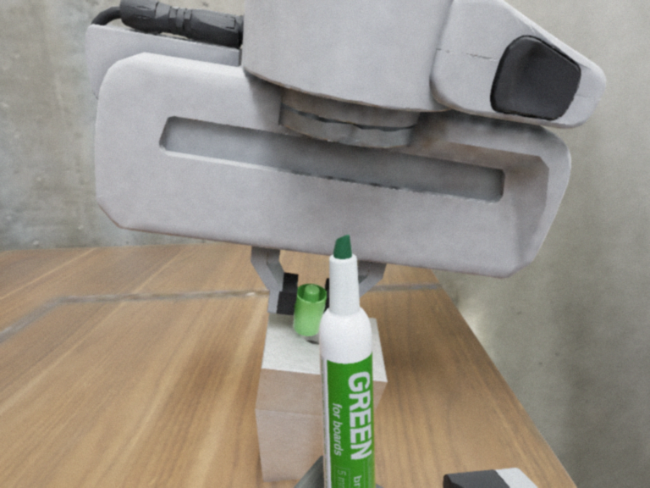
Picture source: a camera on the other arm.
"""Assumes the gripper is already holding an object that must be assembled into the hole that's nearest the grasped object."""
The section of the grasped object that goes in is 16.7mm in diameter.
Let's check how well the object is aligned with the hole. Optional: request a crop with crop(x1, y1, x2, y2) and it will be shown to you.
crop(250, 280, 360, 390)
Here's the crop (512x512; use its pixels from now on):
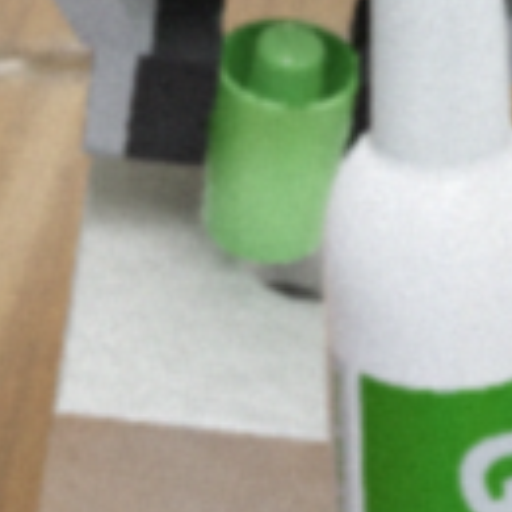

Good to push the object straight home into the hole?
No. Tilt the object's rear end 3° to the right, pivoting on its leading end. Shift the object 6 mm to the right and 1 mm further from the camera. Then push it straight in.

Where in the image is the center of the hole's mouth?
[307, 245]

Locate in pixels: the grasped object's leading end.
[265, 219]

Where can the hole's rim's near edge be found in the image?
[295, 299]

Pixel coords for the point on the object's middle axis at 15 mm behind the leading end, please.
[279, 124]

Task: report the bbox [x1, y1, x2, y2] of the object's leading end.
[202, 176, 328, 265]

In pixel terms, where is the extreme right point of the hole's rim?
[379, 262]

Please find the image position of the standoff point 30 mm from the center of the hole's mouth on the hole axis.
[352, 59]

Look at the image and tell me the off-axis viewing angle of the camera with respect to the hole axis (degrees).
46

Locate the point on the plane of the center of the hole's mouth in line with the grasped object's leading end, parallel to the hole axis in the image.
[260, 241]

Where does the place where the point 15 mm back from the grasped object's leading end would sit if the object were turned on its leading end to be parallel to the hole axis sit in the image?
[286, 127]
